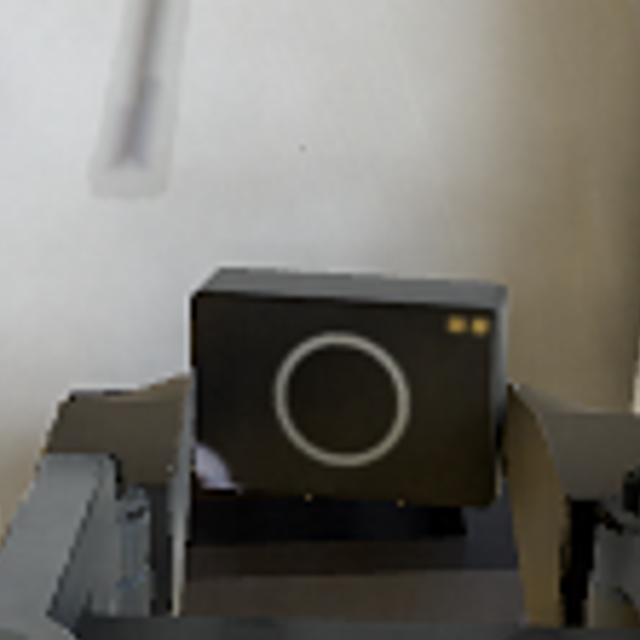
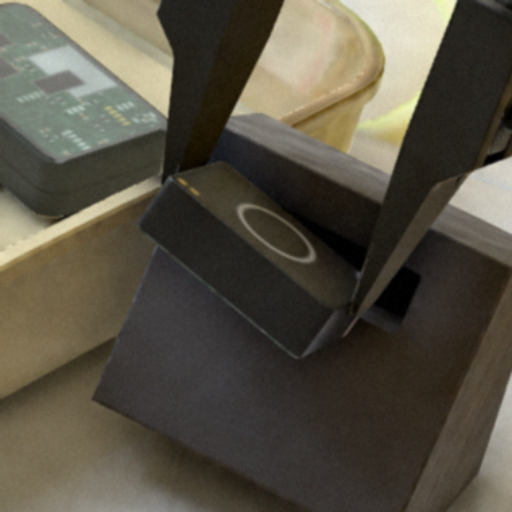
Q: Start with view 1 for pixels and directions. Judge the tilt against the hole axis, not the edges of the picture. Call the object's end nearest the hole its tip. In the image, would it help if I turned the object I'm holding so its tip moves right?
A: Yes
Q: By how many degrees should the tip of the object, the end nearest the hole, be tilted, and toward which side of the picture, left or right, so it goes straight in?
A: 2° to the right
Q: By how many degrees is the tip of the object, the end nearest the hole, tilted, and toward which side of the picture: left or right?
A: 2° to the left
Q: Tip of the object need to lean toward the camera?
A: No
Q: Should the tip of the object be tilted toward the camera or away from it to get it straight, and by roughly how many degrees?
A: Away from the camera, 4°
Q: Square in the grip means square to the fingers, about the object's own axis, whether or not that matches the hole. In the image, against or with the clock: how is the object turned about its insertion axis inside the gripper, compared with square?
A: with the clock
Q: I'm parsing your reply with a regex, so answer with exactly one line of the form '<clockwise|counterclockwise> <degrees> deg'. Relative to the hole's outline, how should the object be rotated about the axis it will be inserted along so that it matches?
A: counterclockwise 13 deg
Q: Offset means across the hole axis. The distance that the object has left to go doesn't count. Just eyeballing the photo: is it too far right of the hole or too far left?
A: It's too far right.
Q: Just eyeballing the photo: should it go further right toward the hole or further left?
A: It should go further left.
